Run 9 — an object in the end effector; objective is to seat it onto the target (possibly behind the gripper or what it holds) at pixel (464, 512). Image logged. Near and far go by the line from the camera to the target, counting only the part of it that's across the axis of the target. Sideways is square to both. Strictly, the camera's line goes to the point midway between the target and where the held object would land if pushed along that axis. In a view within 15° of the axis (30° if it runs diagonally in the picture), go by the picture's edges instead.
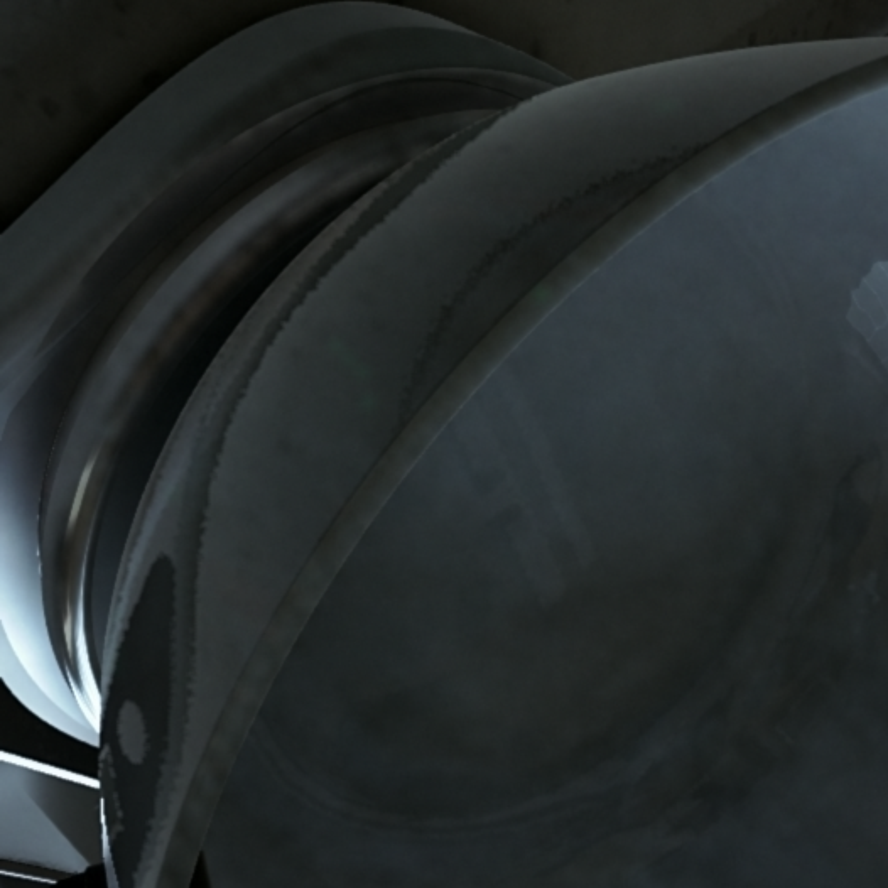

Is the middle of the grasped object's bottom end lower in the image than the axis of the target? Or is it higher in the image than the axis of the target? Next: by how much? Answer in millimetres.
7.8 mm higher
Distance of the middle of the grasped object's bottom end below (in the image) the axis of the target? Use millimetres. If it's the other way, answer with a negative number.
-7.8
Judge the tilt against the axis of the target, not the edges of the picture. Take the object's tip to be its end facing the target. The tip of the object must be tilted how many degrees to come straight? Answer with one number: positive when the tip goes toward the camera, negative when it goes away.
+10°
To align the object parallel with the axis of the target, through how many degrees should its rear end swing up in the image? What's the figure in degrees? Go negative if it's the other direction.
0
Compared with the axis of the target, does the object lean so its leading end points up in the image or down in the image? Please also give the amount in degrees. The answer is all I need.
0 degrees
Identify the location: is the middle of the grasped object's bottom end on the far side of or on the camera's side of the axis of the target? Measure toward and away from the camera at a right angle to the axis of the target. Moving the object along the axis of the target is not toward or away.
Far side
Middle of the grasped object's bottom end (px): [553, 535]
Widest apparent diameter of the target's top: 789 px
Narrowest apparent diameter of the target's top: 517 px
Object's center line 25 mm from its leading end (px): [637, 604]
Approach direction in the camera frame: [-0.63, -0.50, 0.60]
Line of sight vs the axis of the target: 51 degrees
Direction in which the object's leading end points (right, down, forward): [-0.54, -0.41, 0.73]
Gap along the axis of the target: 14.4 mm
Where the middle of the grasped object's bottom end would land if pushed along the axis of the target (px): [506, 495]
